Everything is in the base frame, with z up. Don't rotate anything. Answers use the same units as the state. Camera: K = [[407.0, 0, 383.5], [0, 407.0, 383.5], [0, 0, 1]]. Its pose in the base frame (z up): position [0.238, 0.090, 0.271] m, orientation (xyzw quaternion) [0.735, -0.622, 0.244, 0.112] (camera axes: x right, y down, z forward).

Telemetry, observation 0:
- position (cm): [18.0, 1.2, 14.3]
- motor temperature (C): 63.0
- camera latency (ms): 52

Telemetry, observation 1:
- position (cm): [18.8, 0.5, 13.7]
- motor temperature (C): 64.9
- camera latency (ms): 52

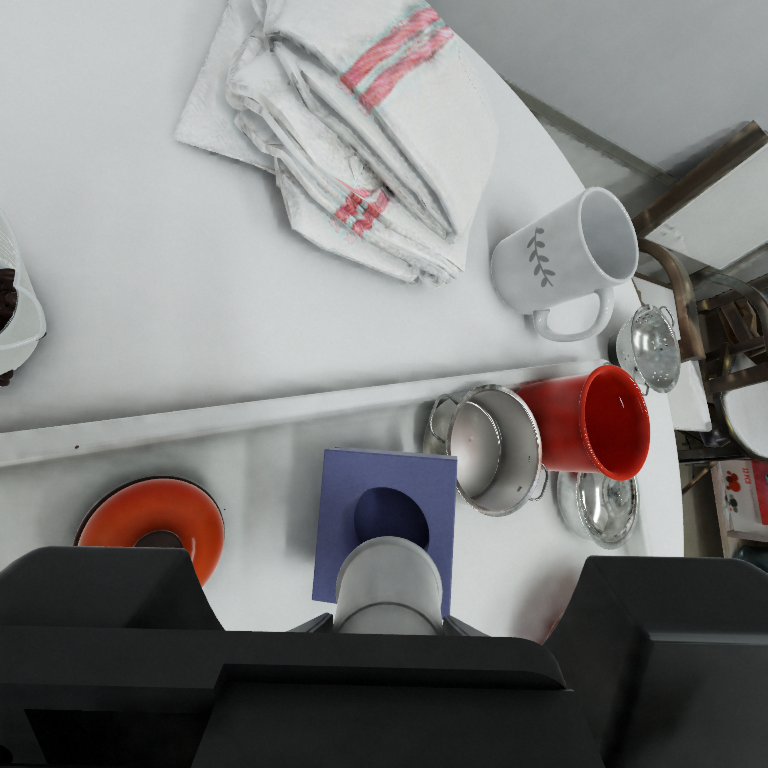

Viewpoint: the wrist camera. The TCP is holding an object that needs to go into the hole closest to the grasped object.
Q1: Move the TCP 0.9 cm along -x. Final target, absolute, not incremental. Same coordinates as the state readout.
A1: [17.9, 0.5, 13.7]

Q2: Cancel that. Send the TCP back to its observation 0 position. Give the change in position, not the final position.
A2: [-0.8, 0.7, 0.6]

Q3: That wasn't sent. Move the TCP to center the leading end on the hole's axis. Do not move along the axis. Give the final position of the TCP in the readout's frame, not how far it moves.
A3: [20.1, 1.4, 13.1]
